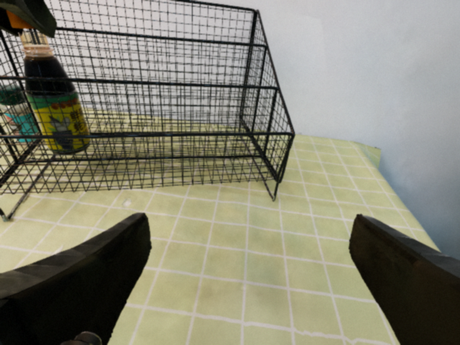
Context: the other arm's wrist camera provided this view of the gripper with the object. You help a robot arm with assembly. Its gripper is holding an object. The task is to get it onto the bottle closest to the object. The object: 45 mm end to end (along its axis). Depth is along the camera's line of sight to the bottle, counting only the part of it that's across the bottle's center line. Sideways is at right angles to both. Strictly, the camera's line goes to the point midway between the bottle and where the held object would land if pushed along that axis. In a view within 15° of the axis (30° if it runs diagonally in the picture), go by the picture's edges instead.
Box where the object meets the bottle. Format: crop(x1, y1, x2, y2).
crop(0, 0, 100, 100)
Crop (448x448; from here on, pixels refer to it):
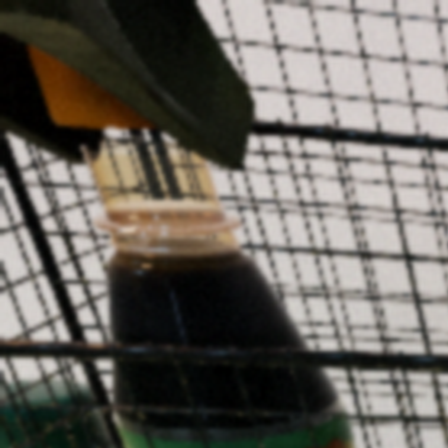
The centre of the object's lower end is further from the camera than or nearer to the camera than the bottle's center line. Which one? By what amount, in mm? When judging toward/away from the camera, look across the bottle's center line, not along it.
Hard to tell from this view: somewhere between 9.0 mm nearer and 9.0 mm further. A closer look or another angle would help.
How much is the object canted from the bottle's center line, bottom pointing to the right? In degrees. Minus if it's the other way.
1
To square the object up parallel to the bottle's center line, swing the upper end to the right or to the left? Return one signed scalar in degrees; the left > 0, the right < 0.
-1
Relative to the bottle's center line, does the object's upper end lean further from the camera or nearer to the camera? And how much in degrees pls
Further, 3°
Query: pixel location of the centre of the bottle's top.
(165, 208)
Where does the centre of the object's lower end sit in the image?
(134, 123)
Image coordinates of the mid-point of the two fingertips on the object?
(163, 128)
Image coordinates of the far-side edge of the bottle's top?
(161, 199)
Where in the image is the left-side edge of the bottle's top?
(102, 208)
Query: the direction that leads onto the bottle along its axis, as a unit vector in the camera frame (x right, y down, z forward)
[-0.10, 0.80, 0.59]
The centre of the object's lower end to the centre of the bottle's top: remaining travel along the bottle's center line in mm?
19.9 mm
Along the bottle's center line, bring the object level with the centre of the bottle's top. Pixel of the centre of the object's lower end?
(165, 212)
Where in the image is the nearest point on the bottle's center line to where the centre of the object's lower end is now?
(134, 120)
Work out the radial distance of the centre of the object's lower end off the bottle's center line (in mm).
5.7 mm
